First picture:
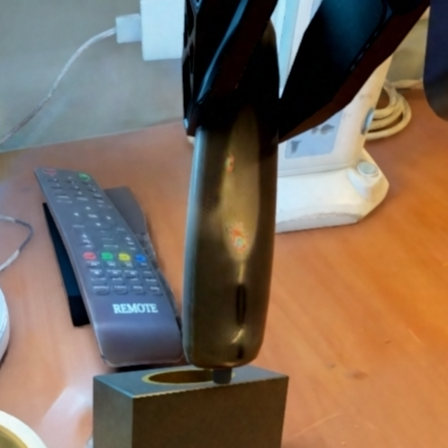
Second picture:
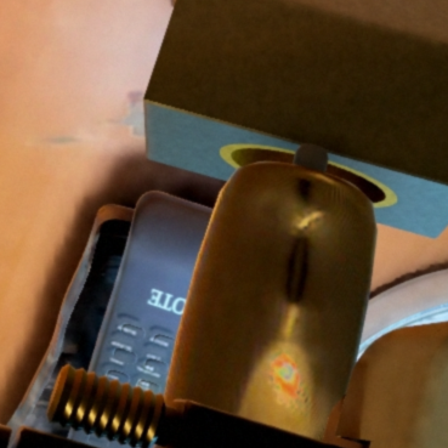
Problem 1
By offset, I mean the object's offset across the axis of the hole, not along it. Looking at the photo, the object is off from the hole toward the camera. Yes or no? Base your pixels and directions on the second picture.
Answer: Yes

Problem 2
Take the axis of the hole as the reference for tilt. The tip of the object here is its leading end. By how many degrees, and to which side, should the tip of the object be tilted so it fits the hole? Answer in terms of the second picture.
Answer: 1.6° to the right
